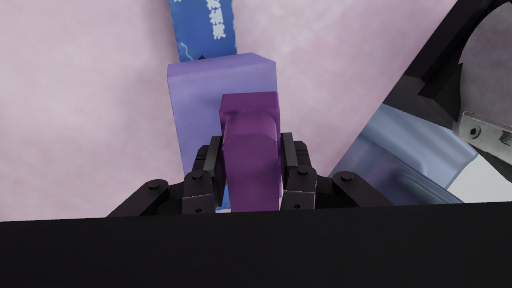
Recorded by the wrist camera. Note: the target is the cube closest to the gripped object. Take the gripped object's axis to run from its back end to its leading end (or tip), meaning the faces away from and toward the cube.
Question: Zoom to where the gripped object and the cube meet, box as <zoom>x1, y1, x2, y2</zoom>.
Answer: <zoom>140, 20, 370, 250</zoom>
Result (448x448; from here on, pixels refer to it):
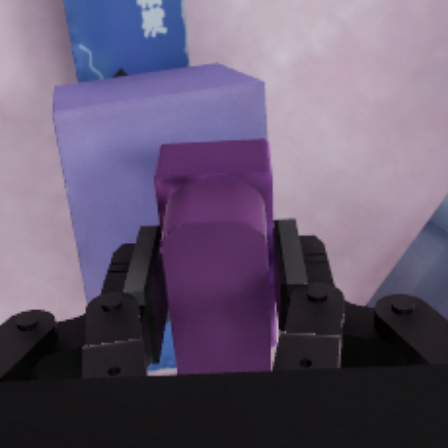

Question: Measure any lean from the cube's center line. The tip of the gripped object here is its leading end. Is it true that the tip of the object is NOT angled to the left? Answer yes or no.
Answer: yes

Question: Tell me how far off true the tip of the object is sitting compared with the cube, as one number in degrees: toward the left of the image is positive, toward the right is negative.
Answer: -13°

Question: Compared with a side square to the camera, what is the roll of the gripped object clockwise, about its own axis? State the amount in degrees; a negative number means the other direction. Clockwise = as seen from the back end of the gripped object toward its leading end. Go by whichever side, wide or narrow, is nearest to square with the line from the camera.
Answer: -5

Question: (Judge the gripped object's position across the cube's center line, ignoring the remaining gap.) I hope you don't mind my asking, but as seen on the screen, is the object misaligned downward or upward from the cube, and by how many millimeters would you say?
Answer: Downward, 3.6 mm

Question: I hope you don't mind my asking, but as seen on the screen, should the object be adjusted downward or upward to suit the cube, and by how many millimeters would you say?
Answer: Upward, 3.6 mm

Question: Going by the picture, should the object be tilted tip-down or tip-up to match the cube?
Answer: tip-down

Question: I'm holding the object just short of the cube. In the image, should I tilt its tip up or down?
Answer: Down

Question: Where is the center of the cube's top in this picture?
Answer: (174, 198)

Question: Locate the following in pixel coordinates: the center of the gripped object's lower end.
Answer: (220, 233)

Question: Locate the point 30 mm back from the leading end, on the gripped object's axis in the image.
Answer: (219, 296)

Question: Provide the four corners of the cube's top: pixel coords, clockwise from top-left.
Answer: (50, 109), (265, 80), (280, 274), (87, 310)

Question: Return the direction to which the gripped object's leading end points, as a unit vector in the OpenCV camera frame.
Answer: [0.01, -0.58, 0.82]

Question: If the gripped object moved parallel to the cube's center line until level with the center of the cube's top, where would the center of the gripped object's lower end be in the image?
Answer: (200, 206)
